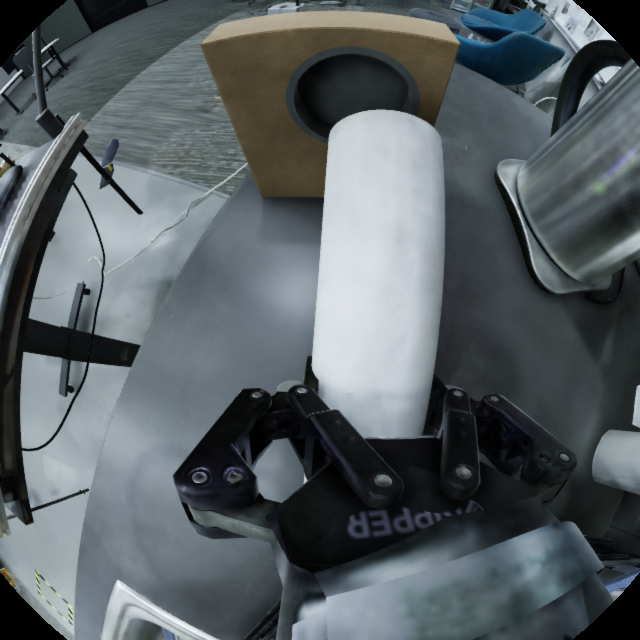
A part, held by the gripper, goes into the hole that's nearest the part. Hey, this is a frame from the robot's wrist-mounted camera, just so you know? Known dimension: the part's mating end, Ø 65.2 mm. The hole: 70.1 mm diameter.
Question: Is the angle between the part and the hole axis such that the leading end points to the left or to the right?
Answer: Right
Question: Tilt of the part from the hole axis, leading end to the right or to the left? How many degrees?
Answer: Right, 2.4°
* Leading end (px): (385, 142)
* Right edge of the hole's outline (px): (412, 104)
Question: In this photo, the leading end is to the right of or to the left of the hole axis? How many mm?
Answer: Right, 18.0 mm
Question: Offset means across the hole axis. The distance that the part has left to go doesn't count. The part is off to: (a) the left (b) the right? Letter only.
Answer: b
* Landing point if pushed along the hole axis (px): (383, 119)
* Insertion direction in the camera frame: [0.08, -0.98, 0.19]
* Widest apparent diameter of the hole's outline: 118 px
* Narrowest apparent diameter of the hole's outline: 89 px
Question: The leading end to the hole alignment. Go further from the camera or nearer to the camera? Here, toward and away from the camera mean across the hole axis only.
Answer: Nearer
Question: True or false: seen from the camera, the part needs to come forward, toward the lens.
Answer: True
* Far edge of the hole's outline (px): (356, 143)
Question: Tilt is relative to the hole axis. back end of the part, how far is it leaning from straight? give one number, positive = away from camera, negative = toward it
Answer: +15.5°
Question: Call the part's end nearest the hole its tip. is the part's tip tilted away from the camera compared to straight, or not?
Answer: no
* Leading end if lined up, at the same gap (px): (352, 125)
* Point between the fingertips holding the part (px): (364, 370)
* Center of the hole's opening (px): (352, 103)
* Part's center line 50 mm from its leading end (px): (383, 221)
